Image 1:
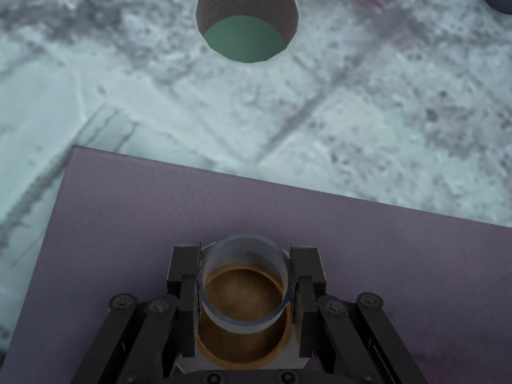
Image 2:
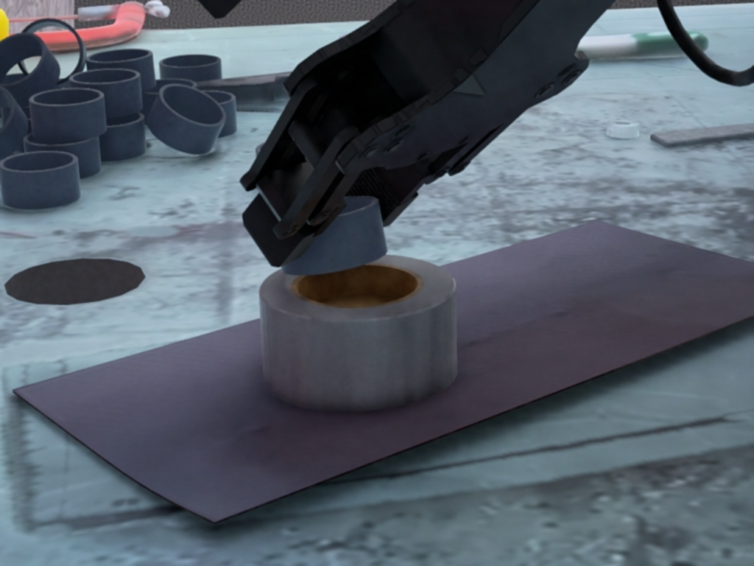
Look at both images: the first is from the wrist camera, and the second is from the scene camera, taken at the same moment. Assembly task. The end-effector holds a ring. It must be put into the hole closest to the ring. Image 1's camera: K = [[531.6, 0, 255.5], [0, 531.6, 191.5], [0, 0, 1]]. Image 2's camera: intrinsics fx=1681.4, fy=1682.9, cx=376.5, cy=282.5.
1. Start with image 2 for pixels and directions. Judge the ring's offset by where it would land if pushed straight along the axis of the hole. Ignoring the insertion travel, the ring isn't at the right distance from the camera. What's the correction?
Bring it closer to the camera.

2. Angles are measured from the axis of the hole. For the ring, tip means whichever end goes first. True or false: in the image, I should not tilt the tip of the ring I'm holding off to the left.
False

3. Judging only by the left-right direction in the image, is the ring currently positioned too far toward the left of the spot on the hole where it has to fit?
Yes

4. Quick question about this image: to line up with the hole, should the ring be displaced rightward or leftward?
It should be displaced rightward.

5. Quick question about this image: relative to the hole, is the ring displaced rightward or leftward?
It's displaced leftward.

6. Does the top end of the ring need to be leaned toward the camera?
Yes

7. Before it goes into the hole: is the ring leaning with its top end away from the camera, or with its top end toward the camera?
away

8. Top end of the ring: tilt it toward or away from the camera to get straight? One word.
toward
